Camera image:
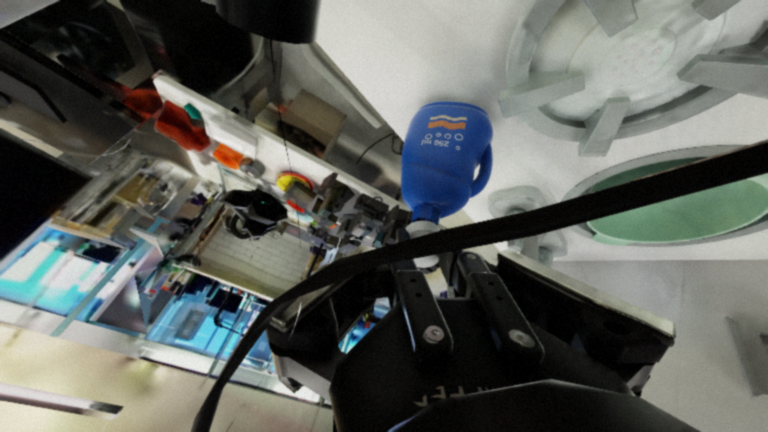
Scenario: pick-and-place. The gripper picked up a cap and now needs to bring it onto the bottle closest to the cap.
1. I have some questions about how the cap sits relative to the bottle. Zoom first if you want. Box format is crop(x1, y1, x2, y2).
crop(380, 180, 480, 280)
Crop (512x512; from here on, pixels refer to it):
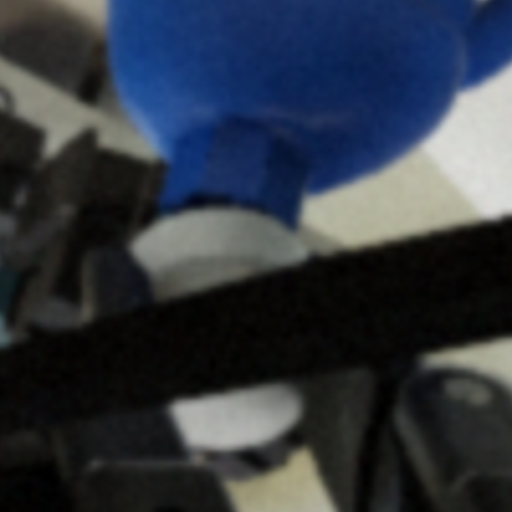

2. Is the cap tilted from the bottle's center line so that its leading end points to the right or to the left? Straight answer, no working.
Left

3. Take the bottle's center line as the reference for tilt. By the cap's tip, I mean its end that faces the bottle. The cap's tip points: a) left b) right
a

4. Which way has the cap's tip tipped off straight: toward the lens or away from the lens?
Away from the lens, by 12°.

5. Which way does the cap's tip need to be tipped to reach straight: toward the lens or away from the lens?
Toward the lens, by 12°.

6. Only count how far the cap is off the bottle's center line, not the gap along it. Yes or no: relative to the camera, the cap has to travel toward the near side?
Yes

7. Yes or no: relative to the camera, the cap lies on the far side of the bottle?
Yes

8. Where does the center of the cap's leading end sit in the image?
(215, 264)

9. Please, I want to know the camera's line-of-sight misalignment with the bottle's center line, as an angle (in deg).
62

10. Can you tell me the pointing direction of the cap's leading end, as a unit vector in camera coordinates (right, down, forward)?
[0.03, -0.75, 0.66]

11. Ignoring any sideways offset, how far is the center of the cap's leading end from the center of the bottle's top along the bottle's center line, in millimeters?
4.3 mm

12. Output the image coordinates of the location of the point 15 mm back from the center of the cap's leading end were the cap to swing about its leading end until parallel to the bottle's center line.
(190, 363)

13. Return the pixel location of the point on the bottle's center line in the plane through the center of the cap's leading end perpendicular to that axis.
(219, 257)

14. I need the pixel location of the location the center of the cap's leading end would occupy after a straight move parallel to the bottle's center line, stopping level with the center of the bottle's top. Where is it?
(221, 237)
